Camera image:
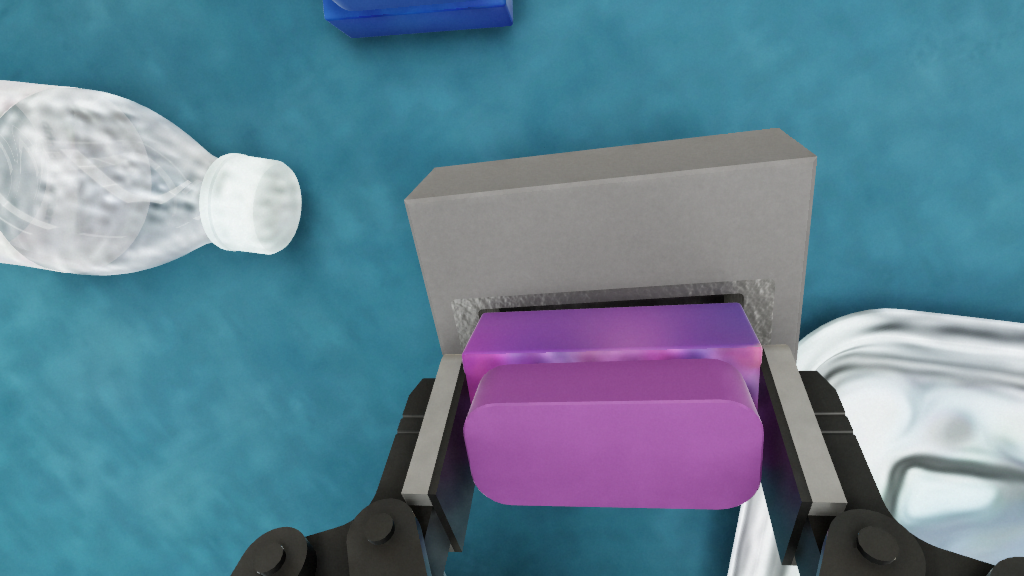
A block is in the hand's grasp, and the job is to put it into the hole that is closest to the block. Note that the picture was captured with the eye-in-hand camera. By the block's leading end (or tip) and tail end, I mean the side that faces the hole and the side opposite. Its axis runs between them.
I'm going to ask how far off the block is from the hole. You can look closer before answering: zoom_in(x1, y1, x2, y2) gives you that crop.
zoom_in(340, 116, 800, 576)
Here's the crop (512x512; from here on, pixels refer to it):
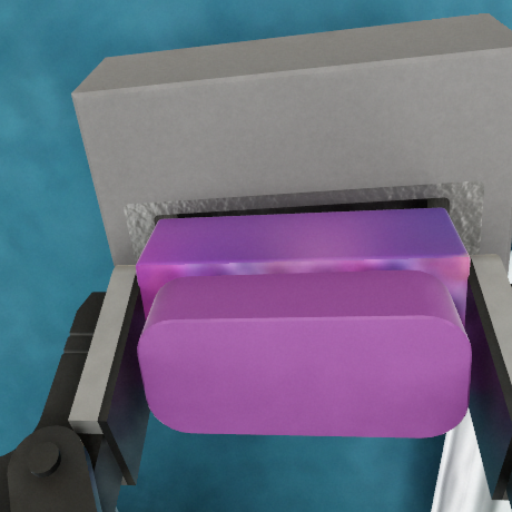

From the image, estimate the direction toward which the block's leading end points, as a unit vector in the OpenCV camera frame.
[0.15, -0.39, 0.91]

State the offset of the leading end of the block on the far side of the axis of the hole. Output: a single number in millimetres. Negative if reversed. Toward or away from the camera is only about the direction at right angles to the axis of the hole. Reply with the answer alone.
0

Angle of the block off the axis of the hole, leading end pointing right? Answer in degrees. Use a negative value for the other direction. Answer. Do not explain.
0.0

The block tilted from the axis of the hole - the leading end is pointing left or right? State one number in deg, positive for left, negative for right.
0.0

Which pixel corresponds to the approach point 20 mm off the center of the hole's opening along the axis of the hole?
(301, 326)

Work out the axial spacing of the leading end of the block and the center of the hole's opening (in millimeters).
2 mm

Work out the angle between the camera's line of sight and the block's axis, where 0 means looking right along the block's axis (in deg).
30.7°

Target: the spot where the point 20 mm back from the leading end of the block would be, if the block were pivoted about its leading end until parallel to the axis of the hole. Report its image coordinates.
(300, 332)

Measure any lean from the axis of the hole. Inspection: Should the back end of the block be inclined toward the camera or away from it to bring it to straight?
The back end should be inclined 4.6° away from the camera.

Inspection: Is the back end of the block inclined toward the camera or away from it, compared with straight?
The back end is inclined 4.6° toward the camera.

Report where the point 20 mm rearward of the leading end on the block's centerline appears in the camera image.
(300, 325)

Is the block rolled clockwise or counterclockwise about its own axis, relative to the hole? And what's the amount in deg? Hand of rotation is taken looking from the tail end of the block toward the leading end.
Clockwise, 1.4°

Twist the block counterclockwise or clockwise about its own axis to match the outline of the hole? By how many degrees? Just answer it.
Counterclockwise, 1.4°

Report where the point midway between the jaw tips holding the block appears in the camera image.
(298, 295)

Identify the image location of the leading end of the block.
(299, 273)
